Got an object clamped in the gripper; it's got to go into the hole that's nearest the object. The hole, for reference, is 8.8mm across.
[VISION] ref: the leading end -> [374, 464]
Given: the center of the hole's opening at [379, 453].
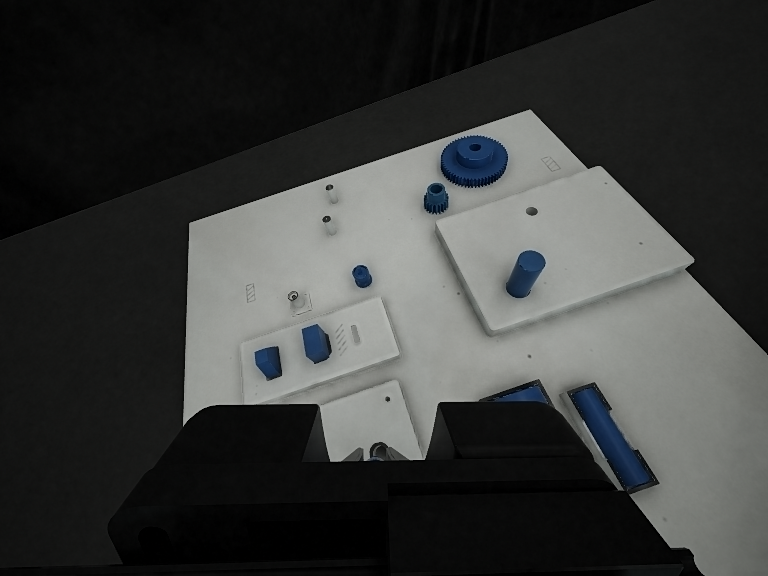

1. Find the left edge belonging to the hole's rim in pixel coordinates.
[372, 453]
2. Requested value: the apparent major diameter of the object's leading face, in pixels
17 px
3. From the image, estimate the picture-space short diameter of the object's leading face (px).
15 px
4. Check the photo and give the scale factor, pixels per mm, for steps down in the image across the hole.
1.8
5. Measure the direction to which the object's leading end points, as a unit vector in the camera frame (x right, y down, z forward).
[-0.03, 0.38, 0.93]
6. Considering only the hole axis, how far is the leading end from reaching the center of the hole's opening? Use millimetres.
Hard to tell from nearly end-on: probably 15 to 38 mm. A look from the side would settle it.
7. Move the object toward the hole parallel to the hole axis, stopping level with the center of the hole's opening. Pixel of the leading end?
[381, 462]
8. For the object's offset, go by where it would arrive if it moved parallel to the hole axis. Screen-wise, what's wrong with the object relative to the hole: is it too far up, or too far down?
It's too far down on the screen.
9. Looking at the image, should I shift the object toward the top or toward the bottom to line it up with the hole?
Shift it toward the top of the image.
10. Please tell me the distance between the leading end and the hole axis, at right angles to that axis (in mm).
5 mm
